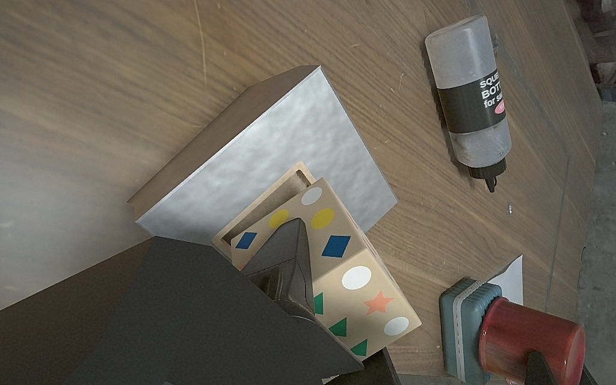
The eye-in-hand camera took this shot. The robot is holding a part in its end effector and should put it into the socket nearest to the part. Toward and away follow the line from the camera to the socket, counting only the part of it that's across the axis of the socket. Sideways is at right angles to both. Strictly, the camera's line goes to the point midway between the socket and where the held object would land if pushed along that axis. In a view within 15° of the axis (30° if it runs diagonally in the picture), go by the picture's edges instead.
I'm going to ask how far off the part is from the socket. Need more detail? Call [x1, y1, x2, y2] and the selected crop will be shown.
[160, 40, 490, 370]
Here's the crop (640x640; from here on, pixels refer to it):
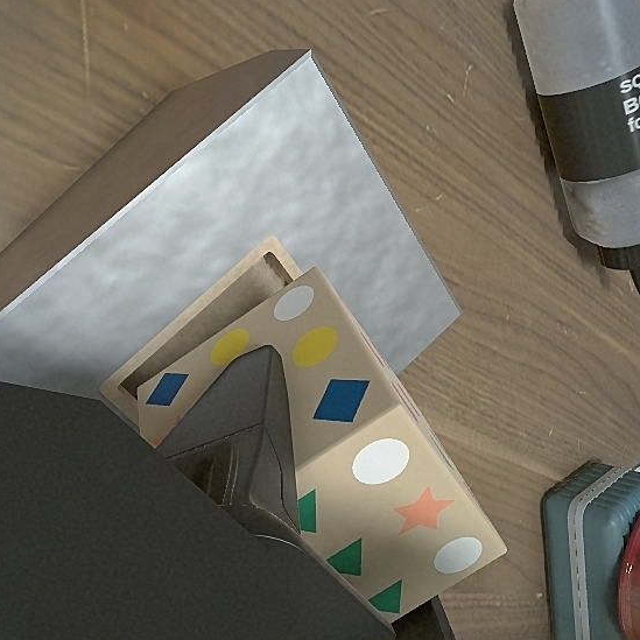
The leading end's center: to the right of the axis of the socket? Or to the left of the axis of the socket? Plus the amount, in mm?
right, 4.1 mm
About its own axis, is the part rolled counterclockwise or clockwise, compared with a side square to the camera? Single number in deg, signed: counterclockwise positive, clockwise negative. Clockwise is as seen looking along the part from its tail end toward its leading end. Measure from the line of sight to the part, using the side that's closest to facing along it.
16
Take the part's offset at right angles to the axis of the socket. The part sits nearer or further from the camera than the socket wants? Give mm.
Nearer, 4.3 mm.
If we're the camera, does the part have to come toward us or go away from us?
away from us
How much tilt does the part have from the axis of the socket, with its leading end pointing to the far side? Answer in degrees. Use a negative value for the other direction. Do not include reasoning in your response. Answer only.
0
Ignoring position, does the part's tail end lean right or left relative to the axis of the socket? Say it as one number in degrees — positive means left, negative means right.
15
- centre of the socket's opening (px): [251, 380]
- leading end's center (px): [282, 392]
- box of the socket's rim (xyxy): [115, 249, 363, 497]
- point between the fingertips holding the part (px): [314, 427]
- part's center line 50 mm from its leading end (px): [335, 534]
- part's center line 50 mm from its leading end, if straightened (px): [383, 493]
